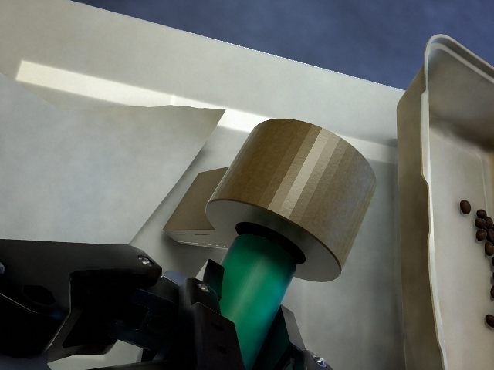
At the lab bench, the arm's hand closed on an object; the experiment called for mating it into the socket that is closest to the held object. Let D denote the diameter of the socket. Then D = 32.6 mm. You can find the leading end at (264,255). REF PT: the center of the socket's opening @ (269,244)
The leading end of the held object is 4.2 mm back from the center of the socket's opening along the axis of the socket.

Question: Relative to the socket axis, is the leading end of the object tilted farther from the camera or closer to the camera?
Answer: farther
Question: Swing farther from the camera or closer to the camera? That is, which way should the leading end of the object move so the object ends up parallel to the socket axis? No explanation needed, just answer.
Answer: closer
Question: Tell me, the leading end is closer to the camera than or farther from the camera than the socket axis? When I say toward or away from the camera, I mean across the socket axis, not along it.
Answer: farther
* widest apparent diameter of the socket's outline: 78 px
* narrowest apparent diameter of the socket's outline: 26 px
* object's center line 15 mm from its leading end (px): (249,285)
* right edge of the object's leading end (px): (295,271)
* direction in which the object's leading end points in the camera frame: [0.42, -0.72, 0.55]
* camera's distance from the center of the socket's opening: 18.2 cm
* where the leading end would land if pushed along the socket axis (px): (268,246)
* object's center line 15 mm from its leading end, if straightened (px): (248,286)
